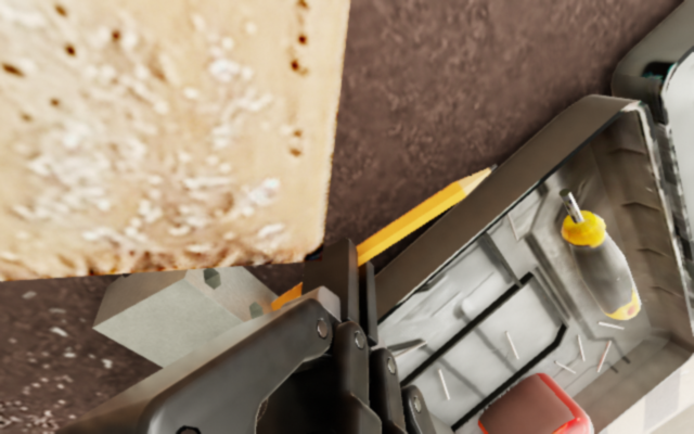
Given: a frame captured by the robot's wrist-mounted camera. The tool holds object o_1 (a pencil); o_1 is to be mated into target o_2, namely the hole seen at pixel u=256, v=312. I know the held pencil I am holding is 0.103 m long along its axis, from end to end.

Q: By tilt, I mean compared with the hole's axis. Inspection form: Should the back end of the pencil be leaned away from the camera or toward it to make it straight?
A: The back end should be leaned 8.5° toward the camera.
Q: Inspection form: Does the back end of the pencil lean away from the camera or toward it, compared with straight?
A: The back end leans 8.5° away from the camera.
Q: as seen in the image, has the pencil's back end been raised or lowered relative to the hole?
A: it's been raised.
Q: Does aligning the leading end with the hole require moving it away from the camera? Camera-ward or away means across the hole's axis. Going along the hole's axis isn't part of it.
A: no
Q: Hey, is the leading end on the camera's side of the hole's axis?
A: no
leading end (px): (277, 308)
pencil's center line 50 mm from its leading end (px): (376, 243)
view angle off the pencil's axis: 64.5 degrees
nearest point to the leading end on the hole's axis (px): (260, 310)
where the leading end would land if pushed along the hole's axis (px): (273, 310)
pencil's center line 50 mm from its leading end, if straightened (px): (381, 261)
